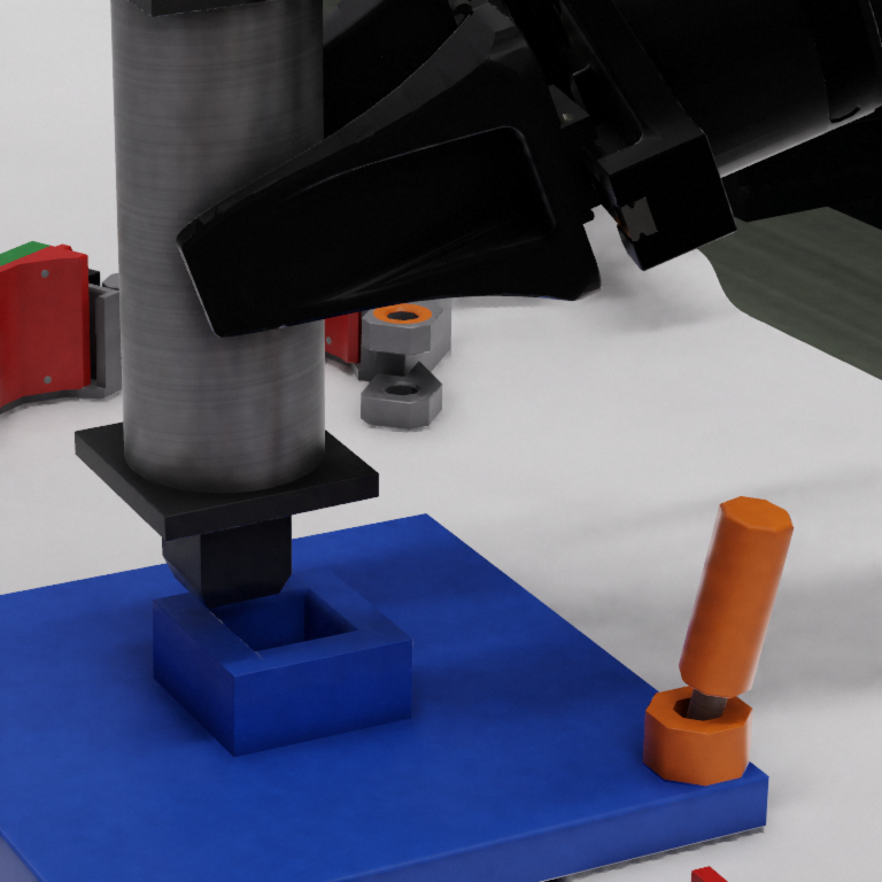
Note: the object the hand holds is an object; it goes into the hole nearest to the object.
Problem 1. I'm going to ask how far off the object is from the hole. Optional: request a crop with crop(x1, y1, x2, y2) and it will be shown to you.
crop(0, 280, 510, 790)
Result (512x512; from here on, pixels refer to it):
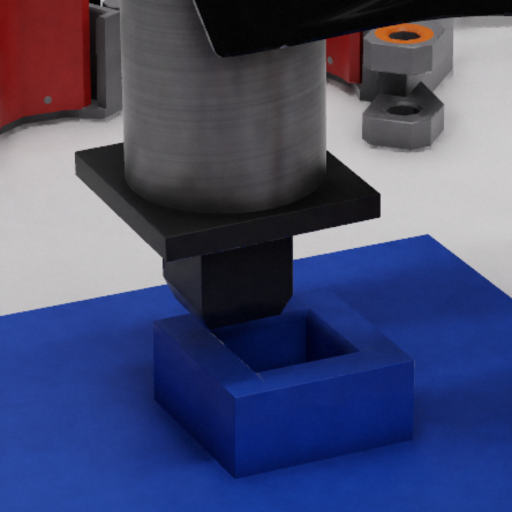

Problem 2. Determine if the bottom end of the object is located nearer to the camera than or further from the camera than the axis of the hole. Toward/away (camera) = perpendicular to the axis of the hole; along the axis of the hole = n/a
Nearer

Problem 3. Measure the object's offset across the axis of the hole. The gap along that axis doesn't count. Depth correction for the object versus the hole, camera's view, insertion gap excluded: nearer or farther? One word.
farther

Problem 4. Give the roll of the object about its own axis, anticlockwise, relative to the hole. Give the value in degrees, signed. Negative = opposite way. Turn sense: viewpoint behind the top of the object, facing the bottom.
-1

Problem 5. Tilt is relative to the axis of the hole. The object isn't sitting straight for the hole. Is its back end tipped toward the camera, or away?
Toward

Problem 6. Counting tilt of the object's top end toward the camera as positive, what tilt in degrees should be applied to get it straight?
-2°

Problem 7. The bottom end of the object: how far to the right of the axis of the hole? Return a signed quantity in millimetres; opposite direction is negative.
-11.0

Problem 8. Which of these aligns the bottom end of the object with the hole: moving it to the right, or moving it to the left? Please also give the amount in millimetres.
11.0 mm right
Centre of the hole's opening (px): [282, 339]
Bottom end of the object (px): [228, 307]
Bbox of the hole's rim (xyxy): [208, 308, 357, 371]
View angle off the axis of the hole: 65°
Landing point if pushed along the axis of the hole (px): [228, 341]
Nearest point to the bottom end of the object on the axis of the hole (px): [282, 305]
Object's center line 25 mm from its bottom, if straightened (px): [228, 193]
